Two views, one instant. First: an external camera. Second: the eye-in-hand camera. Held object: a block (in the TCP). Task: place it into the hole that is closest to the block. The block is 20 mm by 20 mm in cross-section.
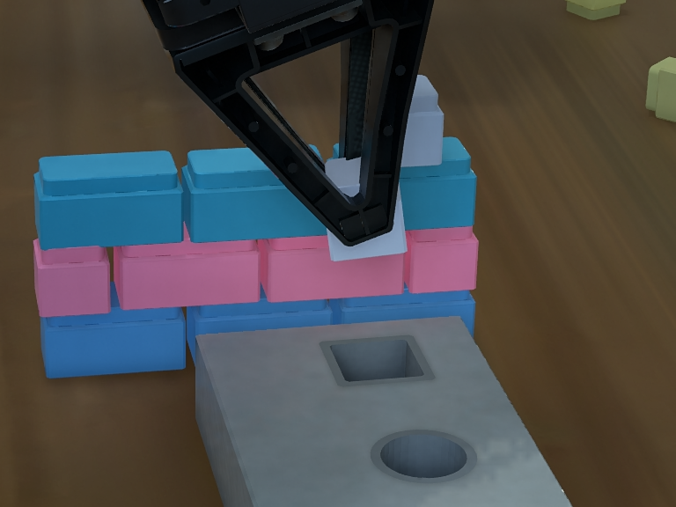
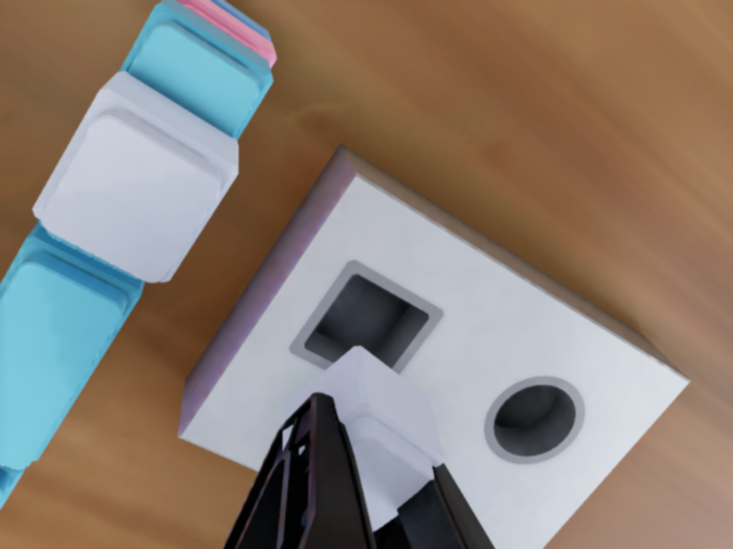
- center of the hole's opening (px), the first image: [376, 360]
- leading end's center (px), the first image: [367, 240]
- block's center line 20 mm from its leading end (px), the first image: [359, 172]
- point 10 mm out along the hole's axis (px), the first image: [377, 326]
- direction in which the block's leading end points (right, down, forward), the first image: [0.12, 0.88, 0.46]
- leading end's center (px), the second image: [357, 403]
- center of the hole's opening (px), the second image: [366, 331]
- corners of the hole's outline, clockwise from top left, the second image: [354, 271], [431, 315], [378, 386], [301, 347]
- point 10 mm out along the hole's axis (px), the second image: [374, 352]
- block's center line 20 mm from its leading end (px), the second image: [366, 486]
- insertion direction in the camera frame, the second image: [-0.15, -0.40, 0.91]
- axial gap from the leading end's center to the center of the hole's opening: 32.2 mm
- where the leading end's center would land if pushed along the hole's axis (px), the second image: [336, 324]
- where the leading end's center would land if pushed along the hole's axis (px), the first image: [363, 349]

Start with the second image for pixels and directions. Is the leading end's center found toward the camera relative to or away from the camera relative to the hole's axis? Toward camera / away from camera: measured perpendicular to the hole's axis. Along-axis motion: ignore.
toward

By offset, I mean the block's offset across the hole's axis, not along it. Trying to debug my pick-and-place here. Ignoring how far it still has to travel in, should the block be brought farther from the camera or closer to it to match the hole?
Farther

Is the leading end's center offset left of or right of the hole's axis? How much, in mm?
left, 6.0 mm

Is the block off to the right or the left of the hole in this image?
The left

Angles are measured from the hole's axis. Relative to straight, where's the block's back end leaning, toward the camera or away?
It's leaning away from the camera.

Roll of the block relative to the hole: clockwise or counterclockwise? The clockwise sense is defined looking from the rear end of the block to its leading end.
clockwise

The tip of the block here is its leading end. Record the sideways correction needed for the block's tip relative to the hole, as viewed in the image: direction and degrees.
Left, 6°

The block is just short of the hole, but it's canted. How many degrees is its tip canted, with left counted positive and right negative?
-6°

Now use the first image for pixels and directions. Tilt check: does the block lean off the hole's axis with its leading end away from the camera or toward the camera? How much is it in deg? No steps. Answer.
away, 3 degrees

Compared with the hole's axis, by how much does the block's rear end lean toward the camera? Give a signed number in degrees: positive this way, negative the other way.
+3
